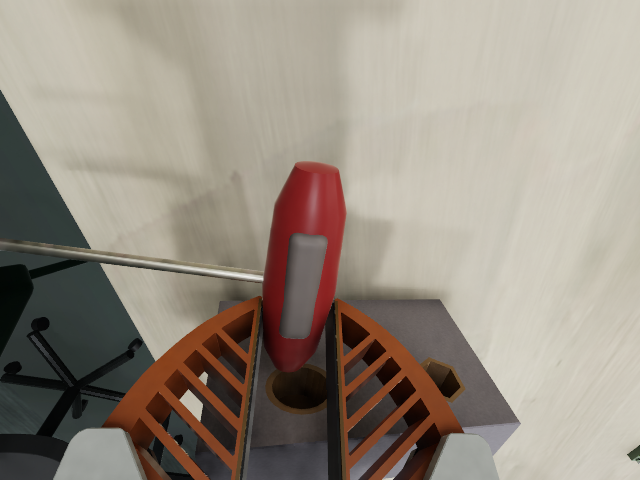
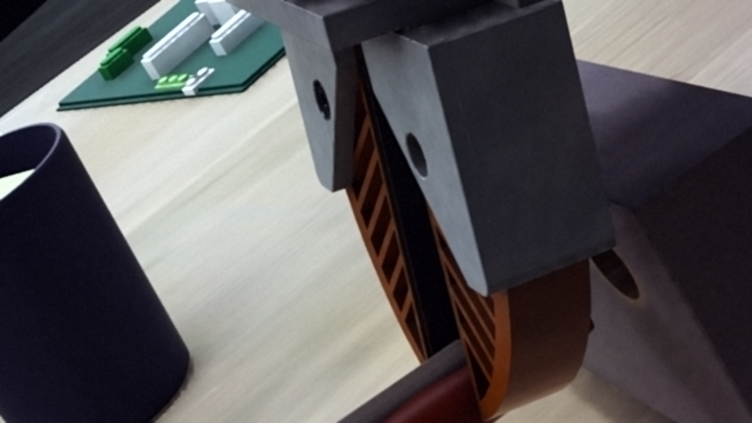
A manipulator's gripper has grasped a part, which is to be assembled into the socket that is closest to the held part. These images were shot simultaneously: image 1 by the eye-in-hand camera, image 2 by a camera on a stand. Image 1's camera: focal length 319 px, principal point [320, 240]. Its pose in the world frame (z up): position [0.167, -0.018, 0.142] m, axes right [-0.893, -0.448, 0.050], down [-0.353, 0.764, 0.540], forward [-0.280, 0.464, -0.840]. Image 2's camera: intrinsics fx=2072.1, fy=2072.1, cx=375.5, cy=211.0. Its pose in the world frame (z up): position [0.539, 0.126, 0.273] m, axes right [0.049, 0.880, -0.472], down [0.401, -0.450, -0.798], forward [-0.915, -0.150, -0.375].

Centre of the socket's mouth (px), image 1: [301, 386]
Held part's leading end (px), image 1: [287, 364]
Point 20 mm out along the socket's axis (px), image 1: [306, 356]
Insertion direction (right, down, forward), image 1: [-0.13, 0.84, 0.53]
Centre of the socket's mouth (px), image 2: [609, 263]
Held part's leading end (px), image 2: [584, 308]
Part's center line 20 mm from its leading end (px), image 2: [511, 358]
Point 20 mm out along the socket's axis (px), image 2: [538, 313]
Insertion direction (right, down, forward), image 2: [0.82, -0.56, 0.16]
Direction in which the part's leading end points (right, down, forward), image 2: [0.82, -0.55, 0.14]
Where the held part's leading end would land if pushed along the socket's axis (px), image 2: [626, 279]
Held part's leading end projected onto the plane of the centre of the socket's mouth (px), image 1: [285, 381]
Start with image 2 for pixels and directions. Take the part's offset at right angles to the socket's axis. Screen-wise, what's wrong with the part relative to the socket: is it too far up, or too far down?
It's too far down on the screen.
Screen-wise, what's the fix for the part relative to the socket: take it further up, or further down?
Take it further up on the screen.
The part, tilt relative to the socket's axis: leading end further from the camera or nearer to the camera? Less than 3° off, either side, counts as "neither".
neither
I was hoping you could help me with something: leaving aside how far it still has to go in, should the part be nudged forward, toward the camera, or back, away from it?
back
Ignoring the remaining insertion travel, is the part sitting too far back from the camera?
No.
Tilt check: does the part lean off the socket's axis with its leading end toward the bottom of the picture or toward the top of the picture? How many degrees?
Down, 1°
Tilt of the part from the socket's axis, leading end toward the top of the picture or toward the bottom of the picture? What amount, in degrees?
Down, 1°
